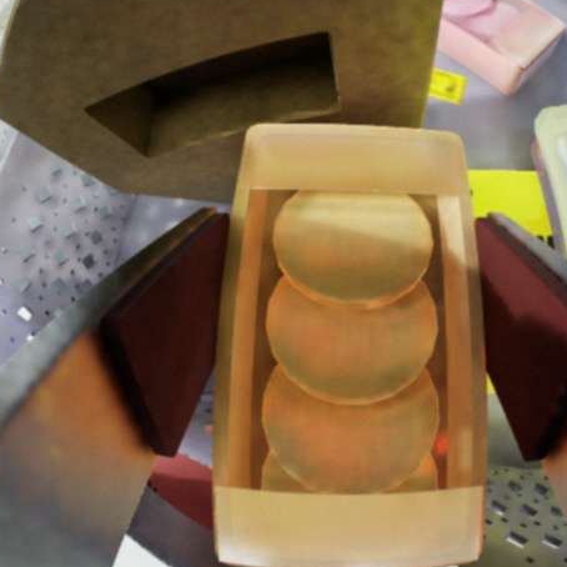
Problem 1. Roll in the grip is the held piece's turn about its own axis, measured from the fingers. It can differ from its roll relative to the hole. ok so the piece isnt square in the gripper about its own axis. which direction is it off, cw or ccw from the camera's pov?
cw

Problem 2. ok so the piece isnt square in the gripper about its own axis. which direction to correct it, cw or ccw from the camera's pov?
ccw

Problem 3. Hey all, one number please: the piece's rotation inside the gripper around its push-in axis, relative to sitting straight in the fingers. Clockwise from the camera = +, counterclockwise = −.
2°

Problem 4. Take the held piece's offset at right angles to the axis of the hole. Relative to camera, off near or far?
Far

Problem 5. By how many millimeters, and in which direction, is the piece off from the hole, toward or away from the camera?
15.6 mm away from the camera

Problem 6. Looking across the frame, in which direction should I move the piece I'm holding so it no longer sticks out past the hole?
To the left.

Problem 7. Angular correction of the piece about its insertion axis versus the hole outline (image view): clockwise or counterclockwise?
counterclockwise

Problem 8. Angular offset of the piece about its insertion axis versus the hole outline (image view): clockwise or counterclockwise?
clockwise

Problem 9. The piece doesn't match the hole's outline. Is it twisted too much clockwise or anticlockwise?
clockwise

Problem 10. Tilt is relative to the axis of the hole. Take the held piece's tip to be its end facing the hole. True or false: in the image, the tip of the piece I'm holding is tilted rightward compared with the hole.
True

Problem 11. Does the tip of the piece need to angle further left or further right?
Further left

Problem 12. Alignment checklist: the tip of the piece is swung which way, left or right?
right

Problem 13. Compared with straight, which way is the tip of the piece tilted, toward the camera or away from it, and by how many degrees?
Away from the camera, 6°

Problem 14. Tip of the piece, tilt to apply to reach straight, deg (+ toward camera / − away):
6°

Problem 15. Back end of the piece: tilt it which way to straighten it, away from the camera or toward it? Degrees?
Away from the camera, 6°
